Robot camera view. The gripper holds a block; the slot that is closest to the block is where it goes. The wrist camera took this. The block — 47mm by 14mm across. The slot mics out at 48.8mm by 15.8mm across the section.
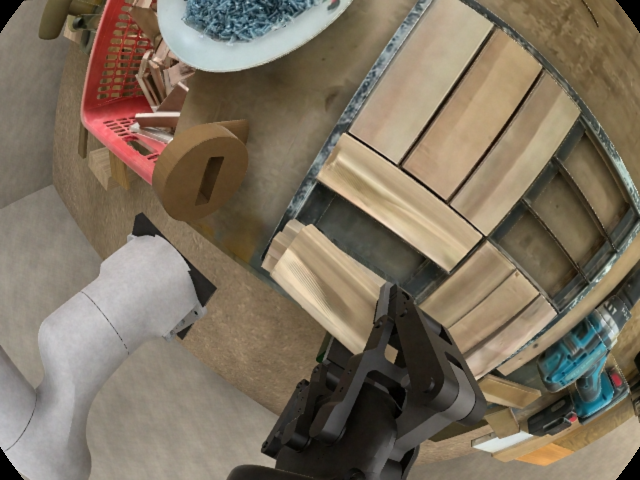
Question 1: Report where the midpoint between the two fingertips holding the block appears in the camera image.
(369, 317)
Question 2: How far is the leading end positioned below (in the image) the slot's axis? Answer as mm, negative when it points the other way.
-7.5
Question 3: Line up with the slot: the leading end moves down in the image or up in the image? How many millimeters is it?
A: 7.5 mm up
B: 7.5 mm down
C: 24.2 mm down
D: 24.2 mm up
B
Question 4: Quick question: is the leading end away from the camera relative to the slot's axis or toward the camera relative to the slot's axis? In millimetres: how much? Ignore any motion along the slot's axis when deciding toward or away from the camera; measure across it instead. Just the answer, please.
Toward, 3.6 mm
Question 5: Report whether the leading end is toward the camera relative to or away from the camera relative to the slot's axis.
Toward
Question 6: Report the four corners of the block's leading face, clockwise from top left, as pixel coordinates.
(301, 227), (312, 223), (279, 268), (268, 275)
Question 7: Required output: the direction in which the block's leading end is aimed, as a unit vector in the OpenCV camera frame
[-0.72, -0.67, 0.15]
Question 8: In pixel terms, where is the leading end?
(289, 250)
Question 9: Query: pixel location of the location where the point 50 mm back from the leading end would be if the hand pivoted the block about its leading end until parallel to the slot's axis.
(342, 301)
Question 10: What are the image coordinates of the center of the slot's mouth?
(208, 181)
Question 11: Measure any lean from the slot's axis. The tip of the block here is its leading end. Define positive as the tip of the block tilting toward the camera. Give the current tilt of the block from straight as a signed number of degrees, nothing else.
4
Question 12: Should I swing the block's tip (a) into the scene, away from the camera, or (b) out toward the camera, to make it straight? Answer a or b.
a
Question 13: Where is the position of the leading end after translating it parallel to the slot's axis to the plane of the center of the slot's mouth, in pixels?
(213, 173)
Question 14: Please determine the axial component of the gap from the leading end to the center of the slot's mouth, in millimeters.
92.9 mm
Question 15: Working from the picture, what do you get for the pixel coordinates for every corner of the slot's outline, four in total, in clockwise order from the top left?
(209, 157), (224, 156), (208, 203), (194, 206)
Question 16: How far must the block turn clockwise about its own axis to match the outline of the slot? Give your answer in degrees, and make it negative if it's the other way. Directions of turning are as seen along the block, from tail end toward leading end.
-4
